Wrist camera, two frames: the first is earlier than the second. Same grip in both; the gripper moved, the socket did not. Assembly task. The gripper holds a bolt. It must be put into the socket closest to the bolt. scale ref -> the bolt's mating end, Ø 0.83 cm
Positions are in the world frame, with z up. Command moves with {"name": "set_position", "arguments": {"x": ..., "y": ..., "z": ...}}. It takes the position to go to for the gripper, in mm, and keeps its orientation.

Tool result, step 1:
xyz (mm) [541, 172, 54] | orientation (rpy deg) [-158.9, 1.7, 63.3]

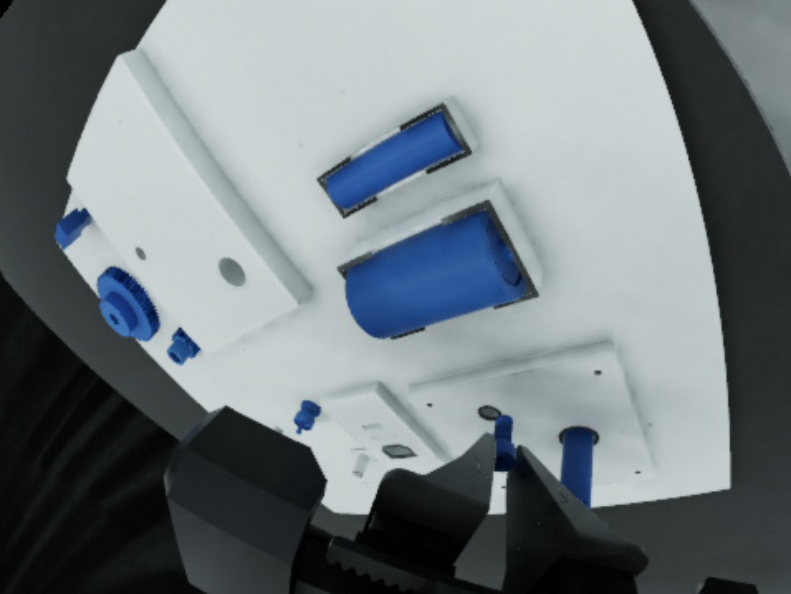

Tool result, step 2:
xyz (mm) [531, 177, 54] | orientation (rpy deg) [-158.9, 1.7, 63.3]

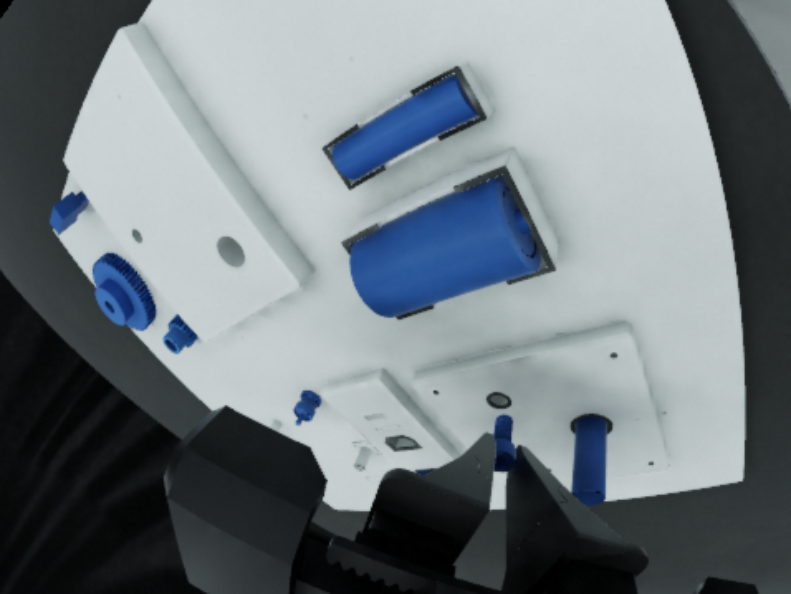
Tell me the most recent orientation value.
[-158.9, 1.7, 63.3]

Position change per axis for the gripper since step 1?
[-10, 5, 0]
